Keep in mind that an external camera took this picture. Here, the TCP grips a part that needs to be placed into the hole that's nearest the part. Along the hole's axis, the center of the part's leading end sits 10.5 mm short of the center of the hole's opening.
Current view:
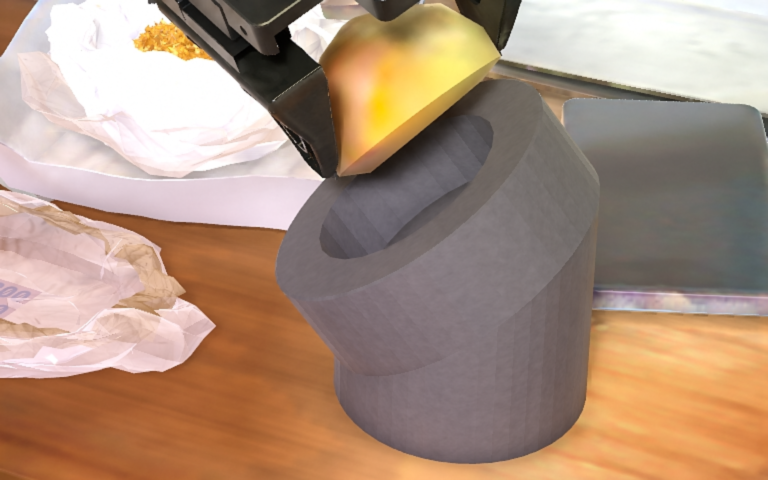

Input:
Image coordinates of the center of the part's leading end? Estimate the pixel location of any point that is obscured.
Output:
[429, 126]

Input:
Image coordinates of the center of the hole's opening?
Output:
[405, 185]

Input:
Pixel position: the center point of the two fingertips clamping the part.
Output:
[405, 102]

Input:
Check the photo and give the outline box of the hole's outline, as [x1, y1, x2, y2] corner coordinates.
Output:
[319, 114, 493, 259]

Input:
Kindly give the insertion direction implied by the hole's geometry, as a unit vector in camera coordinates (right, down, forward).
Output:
[0.57, 0.72, 0.40]

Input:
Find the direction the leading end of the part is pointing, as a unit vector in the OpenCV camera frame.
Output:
[0.63, 0.78, 0.00]

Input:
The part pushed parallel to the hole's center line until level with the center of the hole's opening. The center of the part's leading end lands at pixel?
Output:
[447, 150]

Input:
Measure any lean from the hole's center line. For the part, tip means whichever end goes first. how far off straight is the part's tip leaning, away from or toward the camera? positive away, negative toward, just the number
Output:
-23°

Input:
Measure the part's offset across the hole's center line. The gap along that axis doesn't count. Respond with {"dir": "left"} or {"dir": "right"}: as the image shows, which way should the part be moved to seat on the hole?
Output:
{"dir": "left"}

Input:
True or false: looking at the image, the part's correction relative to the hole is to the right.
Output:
False

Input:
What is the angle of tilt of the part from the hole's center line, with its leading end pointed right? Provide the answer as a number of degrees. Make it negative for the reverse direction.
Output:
+1

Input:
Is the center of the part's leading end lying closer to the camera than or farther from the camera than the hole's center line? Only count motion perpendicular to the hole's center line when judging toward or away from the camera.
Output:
farther
